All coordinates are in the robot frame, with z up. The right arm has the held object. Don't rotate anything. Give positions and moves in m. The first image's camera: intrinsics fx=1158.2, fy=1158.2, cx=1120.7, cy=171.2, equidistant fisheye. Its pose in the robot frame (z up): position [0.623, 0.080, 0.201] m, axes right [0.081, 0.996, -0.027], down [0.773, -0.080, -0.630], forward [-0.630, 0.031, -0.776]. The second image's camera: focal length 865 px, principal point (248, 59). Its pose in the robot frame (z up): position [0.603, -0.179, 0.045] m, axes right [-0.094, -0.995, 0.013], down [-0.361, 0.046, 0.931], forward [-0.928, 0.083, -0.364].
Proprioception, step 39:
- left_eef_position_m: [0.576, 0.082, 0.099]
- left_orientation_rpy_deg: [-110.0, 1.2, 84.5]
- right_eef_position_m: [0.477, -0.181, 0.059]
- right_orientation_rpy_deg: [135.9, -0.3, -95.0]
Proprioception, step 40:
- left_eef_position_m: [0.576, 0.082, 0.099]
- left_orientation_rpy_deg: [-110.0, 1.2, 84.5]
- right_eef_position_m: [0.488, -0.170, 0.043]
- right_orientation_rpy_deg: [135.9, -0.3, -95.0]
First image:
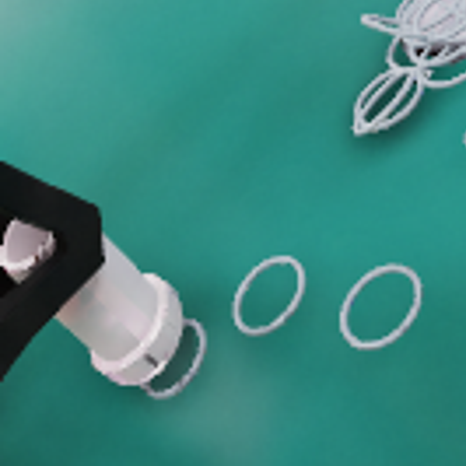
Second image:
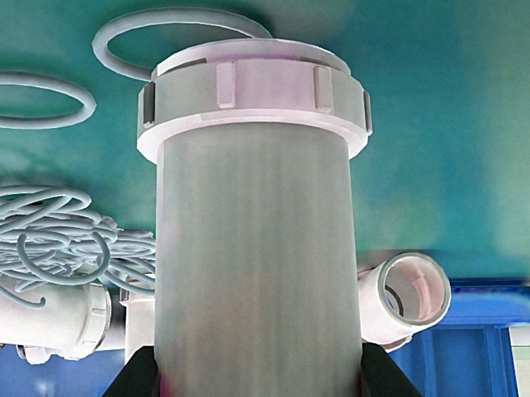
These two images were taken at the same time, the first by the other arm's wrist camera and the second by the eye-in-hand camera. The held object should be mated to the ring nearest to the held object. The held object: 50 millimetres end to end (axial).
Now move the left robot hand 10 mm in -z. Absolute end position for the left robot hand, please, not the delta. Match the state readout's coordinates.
[0.576, 0.082, 0.089]
